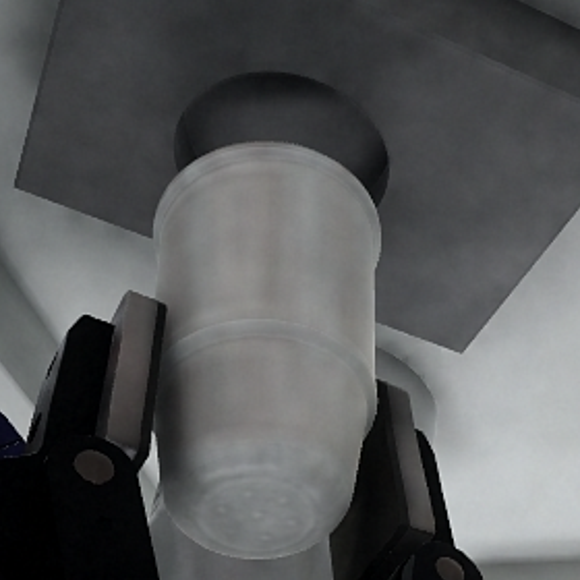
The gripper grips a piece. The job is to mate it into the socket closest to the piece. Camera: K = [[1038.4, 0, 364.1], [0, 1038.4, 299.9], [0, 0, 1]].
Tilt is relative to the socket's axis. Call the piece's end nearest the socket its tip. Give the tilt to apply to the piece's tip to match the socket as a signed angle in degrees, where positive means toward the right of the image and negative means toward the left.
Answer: +6°
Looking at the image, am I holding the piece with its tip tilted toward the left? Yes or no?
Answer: Yes
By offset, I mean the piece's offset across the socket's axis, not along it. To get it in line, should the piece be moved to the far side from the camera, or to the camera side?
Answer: To the far side from the camera, 3.3 mm.
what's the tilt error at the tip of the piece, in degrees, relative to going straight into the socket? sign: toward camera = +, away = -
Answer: -8°
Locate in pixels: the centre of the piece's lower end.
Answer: (268, 236)
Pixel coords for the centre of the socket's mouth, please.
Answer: (281, 164)
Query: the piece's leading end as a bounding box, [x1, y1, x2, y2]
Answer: [154, 139, 380, 321]
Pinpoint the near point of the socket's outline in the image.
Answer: (302, 75)
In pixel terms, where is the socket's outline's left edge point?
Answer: (174, 137)
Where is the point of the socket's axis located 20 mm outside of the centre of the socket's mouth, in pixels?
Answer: (266, 223)
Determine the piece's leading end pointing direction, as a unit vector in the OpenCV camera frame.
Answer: [-0.05, -0.64, 0.77]
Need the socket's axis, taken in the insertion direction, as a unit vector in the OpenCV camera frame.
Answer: [0.09, -0.71, 0.69]
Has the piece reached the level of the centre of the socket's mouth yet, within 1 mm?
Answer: no
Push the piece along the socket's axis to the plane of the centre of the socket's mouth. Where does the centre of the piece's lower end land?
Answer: (287, 154)
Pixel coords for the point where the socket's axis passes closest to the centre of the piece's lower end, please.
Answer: (261, 247)
